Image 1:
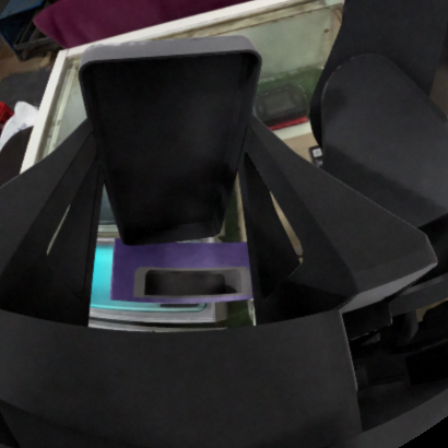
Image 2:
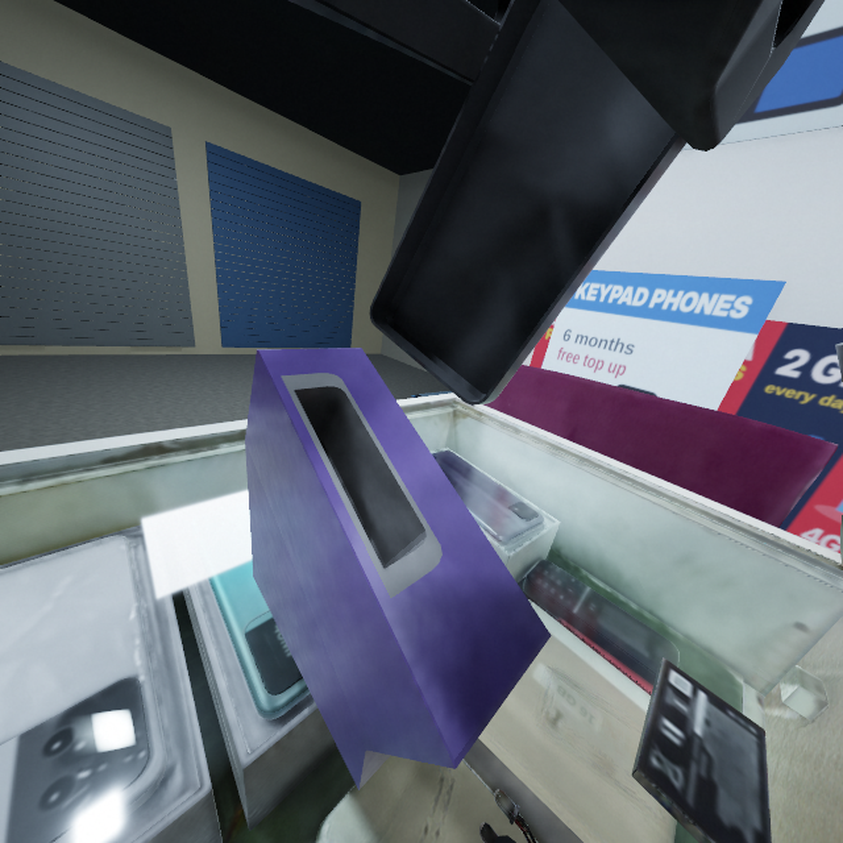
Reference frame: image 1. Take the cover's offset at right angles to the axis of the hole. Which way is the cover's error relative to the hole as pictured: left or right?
Left
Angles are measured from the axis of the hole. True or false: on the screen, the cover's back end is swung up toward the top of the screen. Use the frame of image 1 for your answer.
True
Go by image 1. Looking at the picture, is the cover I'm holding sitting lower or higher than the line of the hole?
higher
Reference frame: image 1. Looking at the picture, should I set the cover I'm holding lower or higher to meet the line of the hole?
lower
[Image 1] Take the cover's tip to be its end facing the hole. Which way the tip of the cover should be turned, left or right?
It should be turned to the left.
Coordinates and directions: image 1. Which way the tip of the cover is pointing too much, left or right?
It points too much to the right.
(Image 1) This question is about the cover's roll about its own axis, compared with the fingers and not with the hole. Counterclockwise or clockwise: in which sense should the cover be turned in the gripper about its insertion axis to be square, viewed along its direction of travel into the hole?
Clockwise
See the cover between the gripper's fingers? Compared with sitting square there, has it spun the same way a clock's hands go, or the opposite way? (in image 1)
It has spun the opposite way to a clock's hands, by 6°.
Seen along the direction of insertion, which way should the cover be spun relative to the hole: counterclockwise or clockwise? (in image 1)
It should be spun clockwise.
